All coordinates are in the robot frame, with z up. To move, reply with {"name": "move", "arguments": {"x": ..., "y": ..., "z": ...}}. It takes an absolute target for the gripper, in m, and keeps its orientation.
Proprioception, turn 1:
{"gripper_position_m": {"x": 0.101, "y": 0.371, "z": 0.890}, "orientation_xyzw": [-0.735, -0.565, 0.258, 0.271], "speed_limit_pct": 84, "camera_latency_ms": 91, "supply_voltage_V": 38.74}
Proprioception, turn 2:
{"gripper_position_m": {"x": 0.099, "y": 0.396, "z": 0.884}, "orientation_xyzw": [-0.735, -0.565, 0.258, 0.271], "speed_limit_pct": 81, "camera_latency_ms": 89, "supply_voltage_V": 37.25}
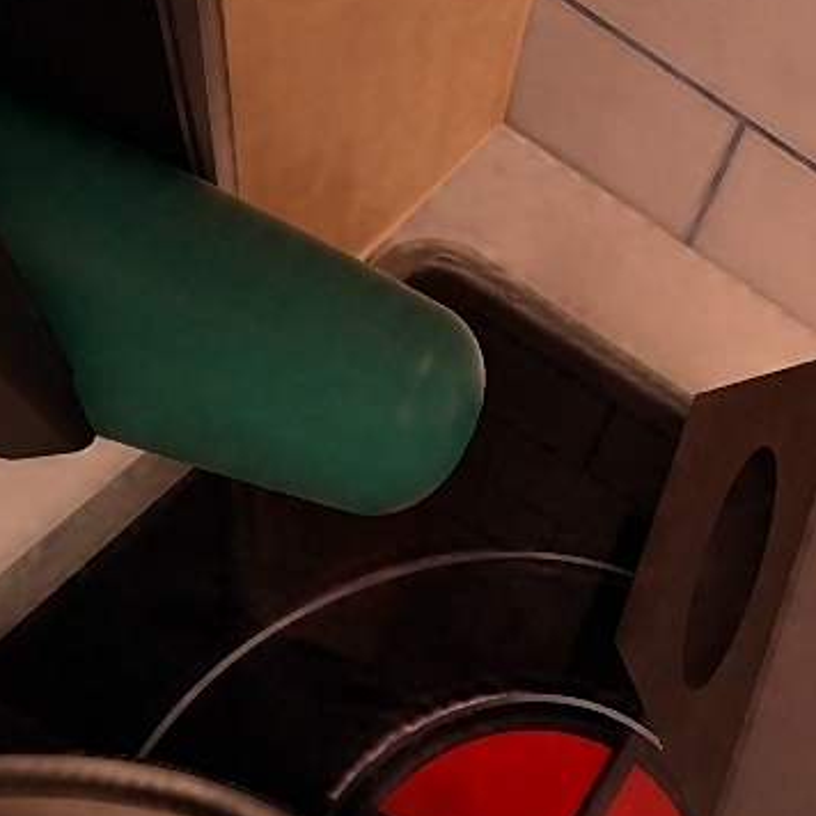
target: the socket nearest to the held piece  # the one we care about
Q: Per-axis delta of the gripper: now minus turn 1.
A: {"x": -0.002, "y": 0.025, "z": -0.006}

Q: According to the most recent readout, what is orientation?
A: [-0.735, -0.565, 0.258, 0.271]
